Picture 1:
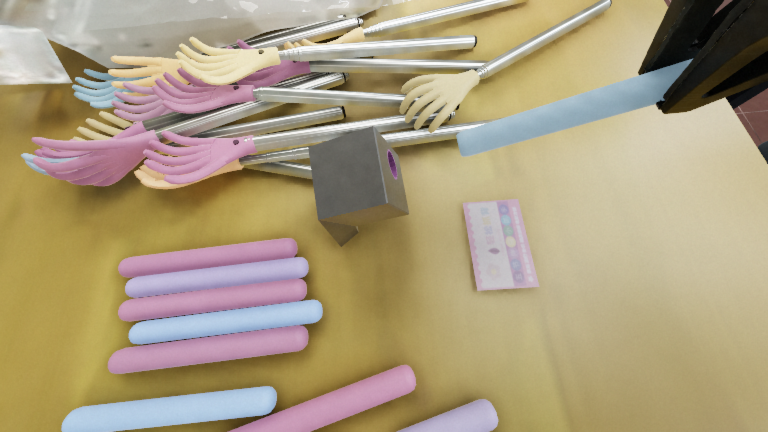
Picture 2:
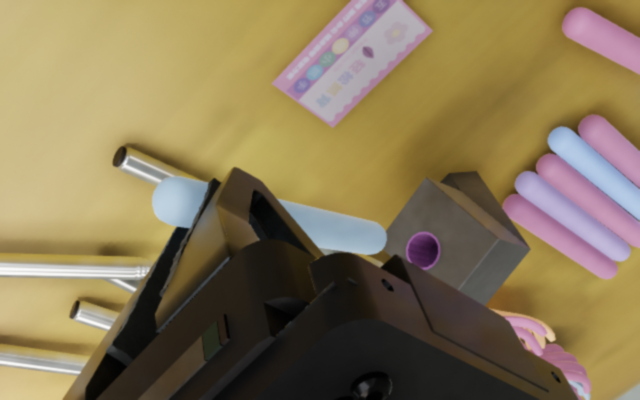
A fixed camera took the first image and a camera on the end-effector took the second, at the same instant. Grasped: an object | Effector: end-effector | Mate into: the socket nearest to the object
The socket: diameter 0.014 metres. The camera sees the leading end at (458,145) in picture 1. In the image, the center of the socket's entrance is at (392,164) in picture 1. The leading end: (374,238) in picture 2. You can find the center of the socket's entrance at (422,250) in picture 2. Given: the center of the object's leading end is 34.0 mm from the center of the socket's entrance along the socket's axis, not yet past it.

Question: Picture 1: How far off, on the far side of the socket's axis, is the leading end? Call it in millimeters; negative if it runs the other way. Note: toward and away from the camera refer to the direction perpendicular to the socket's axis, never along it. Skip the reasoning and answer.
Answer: 2.5
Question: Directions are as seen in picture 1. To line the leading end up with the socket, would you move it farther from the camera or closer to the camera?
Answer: closer
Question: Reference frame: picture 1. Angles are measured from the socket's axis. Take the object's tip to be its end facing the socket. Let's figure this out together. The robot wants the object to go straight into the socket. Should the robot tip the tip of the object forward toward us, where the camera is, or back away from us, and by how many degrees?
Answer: Forward toward us, 3 degrees.
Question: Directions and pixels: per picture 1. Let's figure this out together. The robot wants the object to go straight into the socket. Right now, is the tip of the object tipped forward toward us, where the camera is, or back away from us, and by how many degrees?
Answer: Back away from us, 3 degrees.
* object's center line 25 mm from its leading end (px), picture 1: (513,129)
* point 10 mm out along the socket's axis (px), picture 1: (411,159)
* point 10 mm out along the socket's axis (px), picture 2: (411,247)
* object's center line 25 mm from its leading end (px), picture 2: (338,231)
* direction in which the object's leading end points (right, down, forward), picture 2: [0.56, 0.14, 0.82]
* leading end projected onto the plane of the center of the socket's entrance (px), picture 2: (417,249)
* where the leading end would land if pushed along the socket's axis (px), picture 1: (393,163)
